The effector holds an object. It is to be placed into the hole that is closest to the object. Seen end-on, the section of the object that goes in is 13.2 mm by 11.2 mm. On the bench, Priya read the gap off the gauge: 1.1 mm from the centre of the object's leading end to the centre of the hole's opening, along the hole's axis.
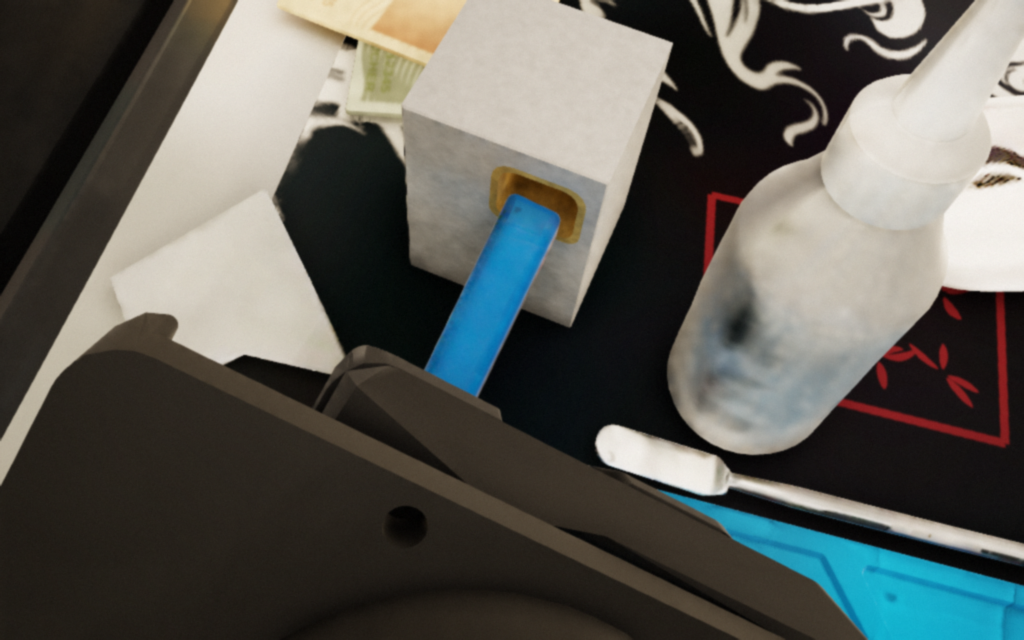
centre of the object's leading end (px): (535, 209)
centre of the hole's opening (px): (536, 205)
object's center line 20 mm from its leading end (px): (499, 282)
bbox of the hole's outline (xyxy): [496, 172, 577, 237]
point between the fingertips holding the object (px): (414, 457)
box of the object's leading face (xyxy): [508, 189, 562, 229]
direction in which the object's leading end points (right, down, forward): [0.40, -0.84, 0.38]
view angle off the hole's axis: 55.7 deg
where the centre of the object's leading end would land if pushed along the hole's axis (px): (537, 206)

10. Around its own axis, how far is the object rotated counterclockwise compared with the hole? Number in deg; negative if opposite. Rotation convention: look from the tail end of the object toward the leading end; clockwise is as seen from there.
-3.7

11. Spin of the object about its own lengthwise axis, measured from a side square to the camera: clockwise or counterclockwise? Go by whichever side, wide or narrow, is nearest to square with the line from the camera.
counterclockwise

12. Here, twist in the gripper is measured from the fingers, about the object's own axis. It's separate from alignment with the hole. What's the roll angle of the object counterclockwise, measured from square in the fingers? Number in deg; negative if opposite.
+17.8
